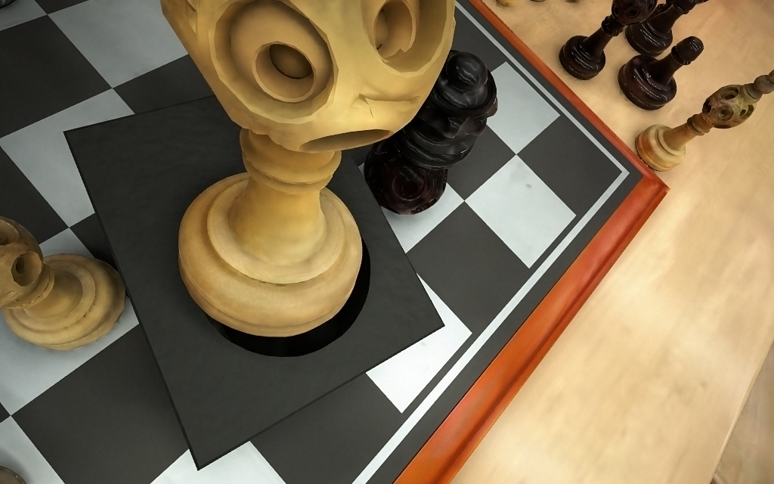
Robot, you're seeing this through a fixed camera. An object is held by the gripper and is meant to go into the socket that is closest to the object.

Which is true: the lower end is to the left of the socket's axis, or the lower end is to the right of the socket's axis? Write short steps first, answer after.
Lower end at [275, 258], socket at [288, 267]
Gap along the axis ≈ 7.6 mm
Pushed straight in, it lands at [275, 267]
Its miss has a component of 12.5 px to the left
Scale that way ≈ 4.39 px/mm
Offset = 12.5 / 4.39 = 2.8 mm
=> Left
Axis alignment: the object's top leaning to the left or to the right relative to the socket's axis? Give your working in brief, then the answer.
Lower end at [275, 258]
50 mm back along its center line: [319, 36]
If it were straight, that would be at [271, 116]
The difference has a component of 47.5 px to the right
At about 9.39 px/mm, that's 47.5 / 9.39 = 5.1 mm
Its top leans asin(5.1 / 50) = 6° that way, so its lower end points to the left
=> Right
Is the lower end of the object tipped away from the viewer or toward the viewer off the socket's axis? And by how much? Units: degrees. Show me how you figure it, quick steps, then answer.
If it were straight, the object would be seen about 17° from end-on
It's seen about 33° from end-on
Its top leans 33 - 17 = 16° away from the viewer, so its lower end points toward the viewer
=> 16° toward
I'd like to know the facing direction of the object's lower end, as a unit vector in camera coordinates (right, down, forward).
[-0.32, 0.56, 0.76]
